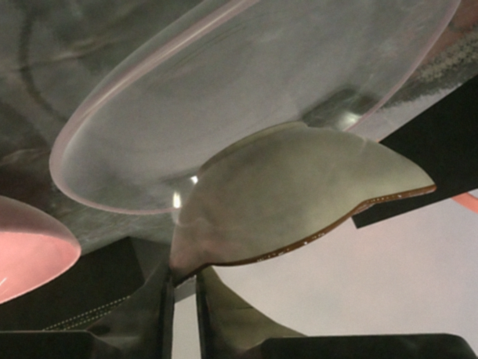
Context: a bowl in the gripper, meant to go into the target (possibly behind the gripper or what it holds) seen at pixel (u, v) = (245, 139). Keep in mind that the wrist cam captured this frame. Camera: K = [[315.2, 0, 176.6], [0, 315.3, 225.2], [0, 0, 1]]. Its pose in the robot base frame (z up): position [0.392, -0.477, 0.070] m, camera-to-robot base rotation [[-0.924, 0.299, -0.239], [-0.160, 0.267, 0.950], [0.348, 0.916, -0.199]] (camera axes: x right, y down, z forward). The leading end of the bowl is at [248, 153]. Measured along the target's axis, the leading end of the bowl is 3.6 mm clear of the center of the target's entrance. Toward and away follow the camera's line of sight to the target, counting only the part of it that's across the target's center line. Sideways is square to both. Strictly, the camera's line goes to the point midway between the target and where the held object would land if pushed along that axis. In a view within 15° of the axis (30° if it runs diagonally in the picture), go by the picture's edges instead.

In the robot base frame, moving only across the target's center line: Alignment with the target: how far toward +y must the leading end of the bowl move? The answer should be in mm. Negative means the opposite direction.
-7.1
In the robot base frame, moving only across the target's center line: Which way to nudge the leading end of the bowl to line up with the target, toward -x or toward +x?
+x
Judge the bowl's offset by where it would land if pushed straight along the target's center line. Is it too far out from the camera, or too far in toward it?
Too far out from the camera, 7.8 mm.
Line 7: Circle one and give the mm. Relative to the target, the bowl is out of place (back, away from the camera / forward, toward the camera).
Back, away from the camera, 7.8 mm
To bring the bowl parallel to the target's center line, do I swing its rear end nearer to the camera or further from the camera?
Nearer
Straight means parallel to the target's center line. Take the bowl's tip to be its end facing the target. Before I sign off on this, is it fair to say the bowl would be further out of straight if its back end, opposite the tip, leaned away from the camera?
Yes
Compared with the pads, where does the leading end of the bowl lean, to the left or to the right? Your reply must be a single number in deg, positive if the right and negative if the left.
-20
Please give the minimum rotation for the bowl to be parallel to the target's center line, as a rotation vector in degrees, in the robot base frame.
[3, 2, 0]
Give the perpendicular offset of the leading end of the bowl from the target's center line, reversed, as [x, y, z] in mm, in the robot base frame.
[3.3, -7.1, 0.0]
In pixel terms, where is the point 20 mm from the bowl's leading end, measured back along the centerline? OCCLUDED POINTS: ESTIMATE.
[267, 194]
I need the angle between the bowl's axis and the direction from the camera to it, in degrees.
76
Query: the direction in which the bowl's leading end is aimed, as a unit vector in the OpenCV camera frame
[-0.37, -0.92, 0.13]
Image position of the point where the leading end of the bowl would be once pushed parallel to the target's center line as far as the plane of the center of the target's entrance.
[245, 146]
